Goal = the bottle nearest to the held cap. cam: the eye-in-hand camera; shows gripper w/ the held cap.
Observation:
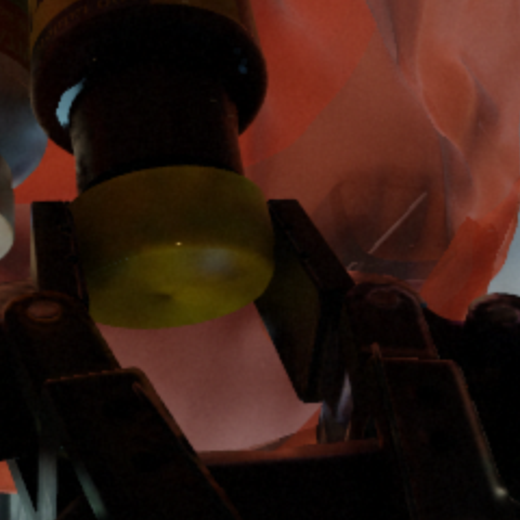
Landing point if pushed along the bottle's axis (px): (160, 203)
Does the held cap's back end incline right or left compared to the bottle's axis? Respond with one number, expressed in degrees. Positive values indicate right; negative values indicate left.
+2
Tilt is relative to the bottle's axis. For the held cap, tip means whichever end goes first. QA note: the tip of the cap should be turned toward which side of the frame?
Right
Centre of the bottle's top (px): (162, 203)
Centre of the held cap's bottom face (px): (162, 221)
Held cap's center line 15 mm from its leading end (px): (171, 294)
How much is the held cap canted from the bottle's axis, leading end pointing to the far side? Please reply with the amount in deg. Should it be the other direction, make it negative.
-3
